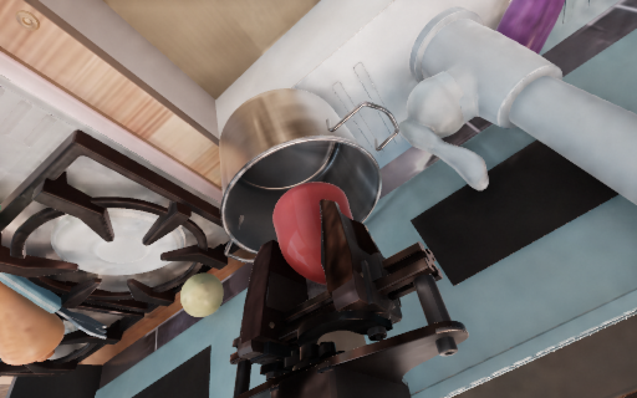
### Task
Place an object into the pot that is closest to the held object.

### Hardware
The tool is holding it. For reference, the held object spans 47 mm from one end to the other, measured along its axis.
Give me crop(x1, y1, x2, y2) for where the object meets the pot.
crop(180, 40, 510, 370)
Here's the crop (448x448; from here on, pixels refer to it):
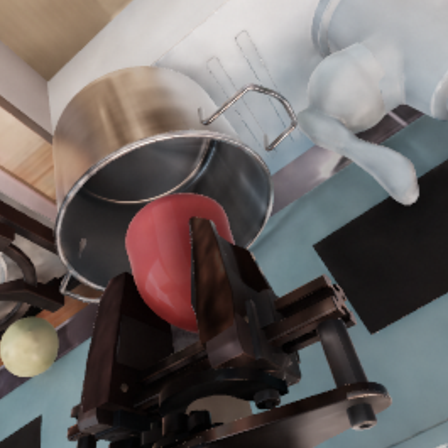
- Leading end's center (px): [172, 226]
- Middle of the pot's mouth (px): [171, 229]
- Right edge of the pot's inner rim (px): [269, 191]
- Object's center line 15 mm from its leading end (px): [183, 256]
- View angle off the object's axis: 53°
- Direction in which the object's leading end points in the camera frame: [-0.30, -0.73, 0.62]
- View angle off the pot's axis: 49°
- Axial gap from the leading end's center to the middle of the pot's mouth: 2.5 mm
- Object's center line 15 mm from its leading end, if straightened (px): [183, 254]
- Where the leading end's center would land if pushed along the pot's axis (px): [170, 222]
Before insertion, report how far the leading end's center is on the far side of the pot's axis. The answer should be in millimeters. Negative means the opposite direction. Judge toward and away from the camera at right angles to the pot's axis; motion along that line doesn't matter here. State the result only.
-4.4
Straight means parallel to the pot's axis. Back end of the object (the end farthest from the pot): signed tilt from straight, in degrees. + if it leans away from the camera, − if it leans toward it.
4°
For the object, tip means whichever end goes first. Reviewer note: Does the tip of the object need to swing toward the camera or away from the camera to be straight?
The tip needs to swing 4° away from the camera.
